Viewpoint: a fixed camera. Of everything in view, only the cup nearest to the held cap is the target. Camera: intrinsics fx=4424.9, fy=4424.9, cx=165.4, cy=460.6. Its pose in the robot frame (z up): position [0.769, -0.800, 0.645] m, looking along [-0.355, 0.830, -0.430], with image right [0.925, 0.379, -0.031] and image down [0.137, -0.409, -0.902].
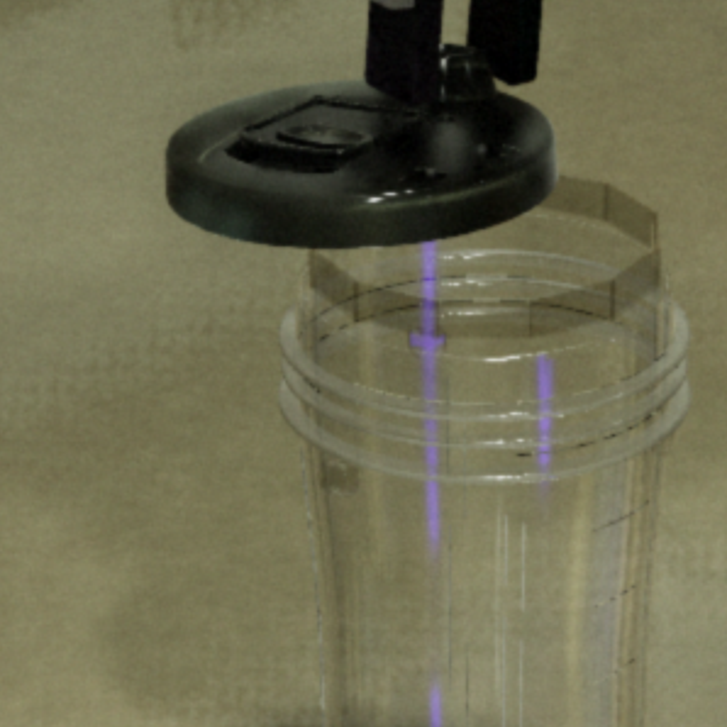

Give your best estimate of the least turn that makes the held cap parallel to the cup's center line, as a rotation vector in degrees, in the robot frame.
[3, 3, 0]
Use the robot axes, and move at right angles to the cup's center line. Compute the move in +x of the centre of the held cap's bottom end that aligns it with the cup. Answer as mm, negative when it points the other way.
31
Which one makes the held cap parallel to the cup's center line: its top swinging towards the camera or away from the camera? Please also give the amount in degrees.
towards, 4 degrees
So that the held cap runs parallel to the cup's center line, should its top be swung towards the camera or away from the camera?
towards
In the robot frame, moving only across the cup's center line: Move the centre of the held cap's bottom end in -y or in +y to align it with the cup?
+y
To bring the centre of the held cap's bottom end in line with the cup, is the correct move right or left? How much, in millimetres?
right, 30 mm
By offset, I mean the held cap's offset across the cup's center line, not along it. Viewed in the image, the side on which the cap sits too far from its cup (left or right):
Left
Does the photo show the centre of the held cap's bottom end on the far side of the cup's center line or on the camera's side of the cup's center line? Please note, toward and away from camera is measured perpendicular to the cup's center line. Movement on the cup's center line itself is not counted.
far side
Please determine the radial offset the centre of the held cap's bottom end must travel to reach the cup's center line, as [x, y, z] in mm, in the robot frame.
[30.9, 3.6, 0.0]
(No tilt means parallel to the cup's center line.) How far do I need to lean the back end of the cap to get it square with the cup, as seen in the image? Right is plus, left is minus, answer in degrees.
2°
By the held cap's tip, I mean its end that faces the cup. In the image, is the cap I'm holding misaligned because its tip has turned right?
Yes
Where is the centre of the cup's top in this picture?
(484, 231)
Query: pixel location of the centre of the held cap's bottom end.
(361, 185)
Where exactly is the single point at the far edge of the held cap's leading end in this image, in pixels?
(364, 125)
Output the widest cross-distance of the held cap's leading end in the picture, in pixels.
390 px
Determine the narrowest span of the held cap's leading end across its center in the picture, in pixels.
123 px
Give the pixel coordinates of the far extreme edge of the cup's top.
(481, 165)
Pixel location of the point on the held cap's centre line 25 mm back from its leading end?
(356, 89)
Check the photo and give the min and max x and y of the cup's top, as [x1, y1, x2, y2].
[307, 165, 661, 301]
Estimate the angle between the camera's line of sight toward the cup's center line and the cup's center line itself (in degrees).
67 degrees
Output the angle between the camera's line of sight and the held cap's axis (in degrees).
72 degrees
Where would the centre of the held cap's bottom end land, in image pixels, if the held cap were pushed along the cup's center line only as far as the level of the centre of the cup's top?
(362, 221)
